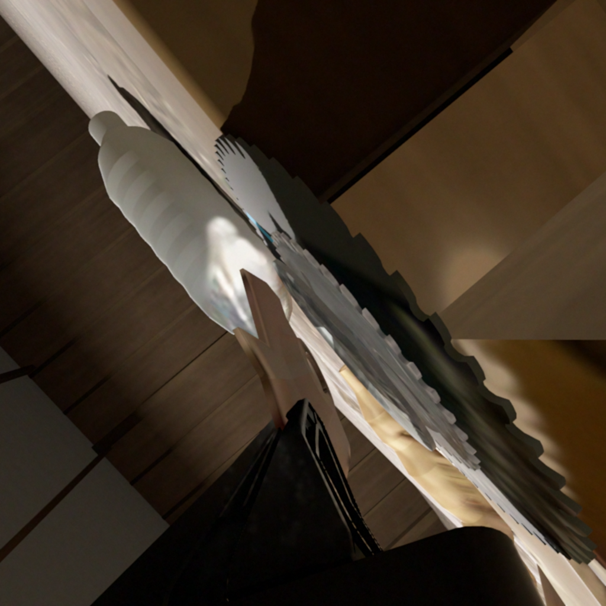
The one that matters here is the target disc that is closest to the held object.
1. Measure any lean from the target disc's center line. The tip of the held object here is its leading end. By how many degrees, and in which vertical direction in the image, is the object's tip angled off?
14° down

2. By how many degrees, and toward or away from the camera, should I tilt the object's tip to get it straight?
6 degrees, away from the camera.

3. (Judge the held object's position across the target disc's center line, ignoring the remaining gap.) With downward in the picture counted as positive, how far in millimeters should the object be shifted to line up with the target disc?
+6.4 mm

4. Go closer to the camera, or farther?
Closer.
